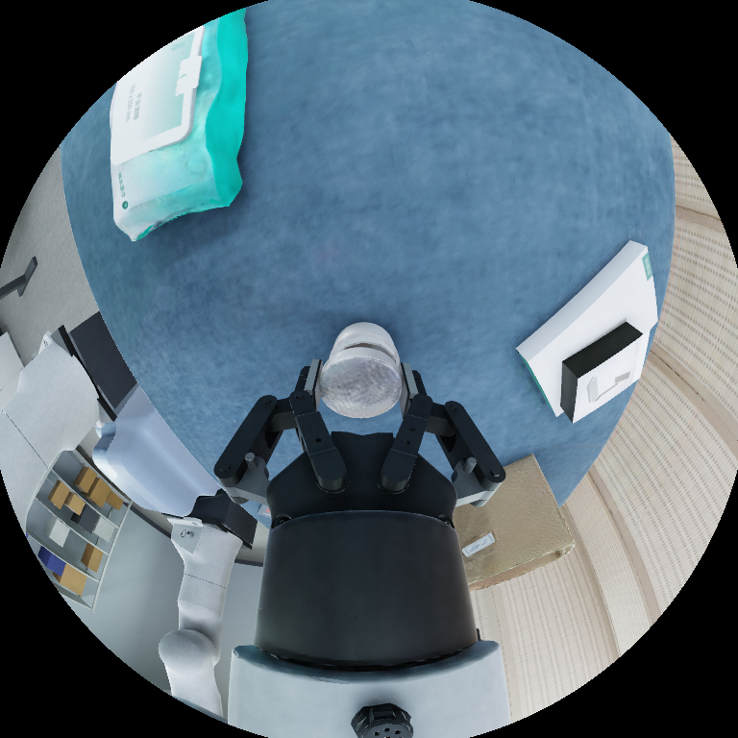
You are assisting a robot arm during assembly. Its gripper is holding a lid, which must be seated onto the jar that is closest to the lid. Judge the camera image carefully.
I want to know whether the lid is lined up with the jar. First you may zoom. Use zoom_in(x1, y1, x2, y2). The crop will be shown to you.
zoom_in(270, 310, 420, 460)
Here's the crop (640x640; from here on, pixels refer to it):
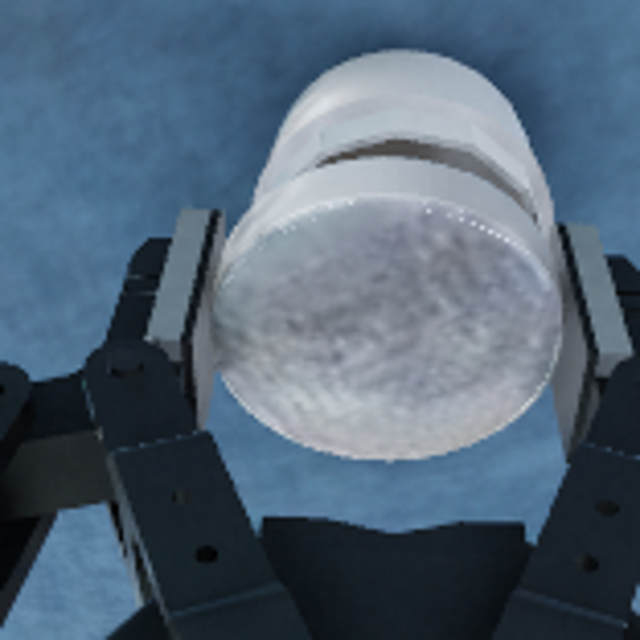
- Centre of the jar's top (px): (402, 258)
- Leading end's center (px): (386, 297)
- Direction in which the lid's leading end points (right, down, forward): [-0.02, -0.62, 0.78]
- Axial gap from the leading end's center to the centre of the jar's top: 11.9 mm
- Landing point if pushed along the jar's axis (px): (386, 256)

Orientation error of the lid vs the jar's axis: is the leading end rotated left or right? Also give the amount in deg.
0 degrees

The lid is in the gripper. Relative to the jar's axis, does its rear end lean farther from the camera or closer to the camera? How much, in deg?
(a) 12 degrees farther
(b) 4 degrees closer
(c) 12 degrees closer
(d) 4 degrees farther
d

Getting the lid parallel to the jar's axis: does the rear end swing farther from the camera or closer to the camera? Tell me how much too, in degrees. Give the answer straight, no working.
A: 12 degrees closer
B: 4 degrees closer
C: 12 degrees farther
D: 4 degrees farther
B

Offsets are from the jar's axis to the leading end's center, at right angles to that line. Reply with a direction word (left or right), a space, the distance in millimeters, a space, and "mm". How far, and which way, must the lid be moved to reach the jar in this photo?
right 2.7 mm
